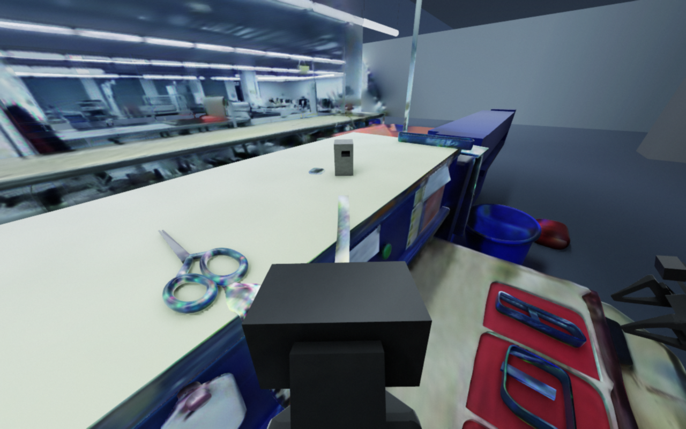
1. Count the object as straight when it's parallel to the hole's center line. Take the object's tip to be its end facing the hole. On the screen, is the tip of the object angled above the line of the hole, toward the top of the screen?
Yes

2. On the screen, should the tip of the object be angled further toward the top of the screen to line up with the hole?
No

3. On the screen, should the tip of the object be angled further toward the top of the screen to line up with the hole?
No
